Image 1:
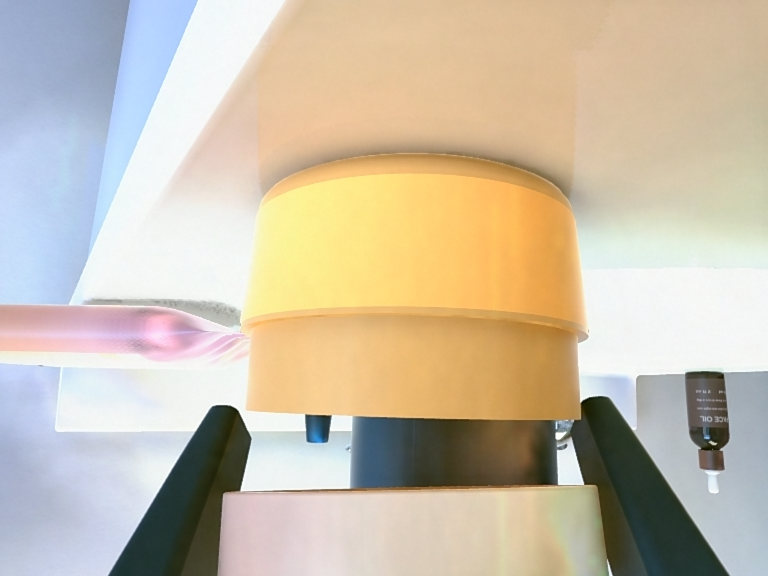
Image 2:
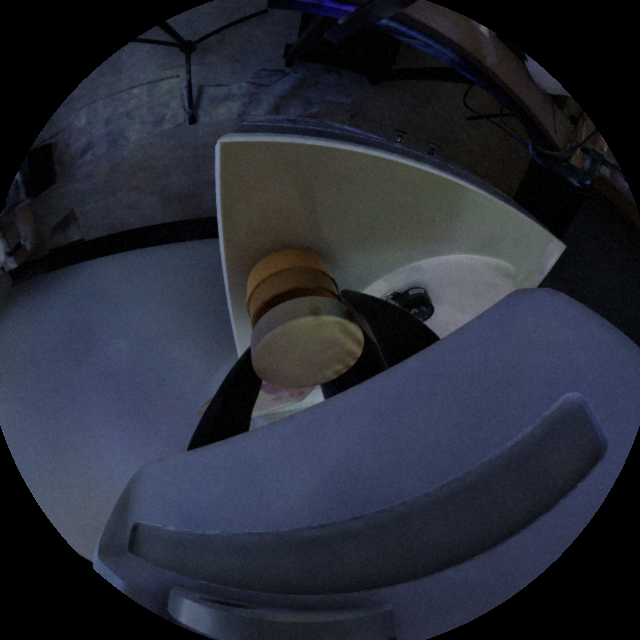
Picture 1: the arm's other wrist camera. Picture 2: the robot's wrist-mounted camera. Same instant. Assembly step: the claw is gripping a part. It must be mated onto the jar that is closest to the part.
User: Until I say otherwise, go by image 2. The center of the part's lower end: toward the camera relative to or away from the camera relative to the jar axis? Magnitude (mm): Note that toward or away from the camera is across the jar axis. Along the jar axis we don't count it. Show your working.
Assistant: Image 2: leading end at [304, 339], jar at [298, 320]
Image 1: leading end at [408, 488], jar at [410, 413]
Let g be the gap along the axis, d the offset away from image 2's camera, and s the offset to the right in image 2
s ≈ 0.7 mm
In image 2 it looks 13.4 mm out along the axis: 0.79 g + 0.61 d = 13.4
In image 1 it looks 14.7 mm out along the axis: 1.0 g - 0.02 d - 0.01 s = 14.7
Solving: g = 14.8 mm, d = 2.8 mm
Answer: 2.8 mm away
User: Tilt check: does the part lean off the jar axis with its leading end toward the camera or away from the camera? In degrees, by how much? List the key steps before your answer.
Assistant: Leading end at [304, 339]
10 mm back along its center line: [307, 350]
If it were straight, that would be at [308, 351]
The difference has a component of 1.1 px toward the camera
At about 0.76 px/mm, that's 1.1 / 0.76 = 1.4 mm
Its rear end leans asin(1.4 / 10) = 8° that way, so its leading end points away from the camera
Answer: 8° away
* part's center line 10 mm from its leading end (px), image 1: [409, 542]
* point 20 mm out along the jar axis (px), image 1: [408, 518]
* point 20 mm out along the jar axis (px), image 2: [304, 343]
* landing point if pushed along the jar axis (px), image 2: [299, 322]
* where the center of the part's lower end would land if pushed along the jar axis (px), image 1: [409, 413]
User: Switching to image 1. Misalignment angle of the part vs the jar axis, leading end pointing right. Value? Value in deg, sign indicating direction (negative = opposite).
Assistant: -3
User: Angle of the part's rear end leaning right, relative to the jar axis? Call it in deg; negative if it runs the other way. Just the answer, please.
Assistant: 3
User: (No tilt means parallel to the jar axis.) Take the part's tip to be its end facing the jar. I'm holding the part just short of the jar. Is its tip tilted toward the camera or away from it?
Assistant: Away from the camera.
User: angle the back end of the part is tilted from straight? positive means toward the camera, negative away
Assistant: +7°
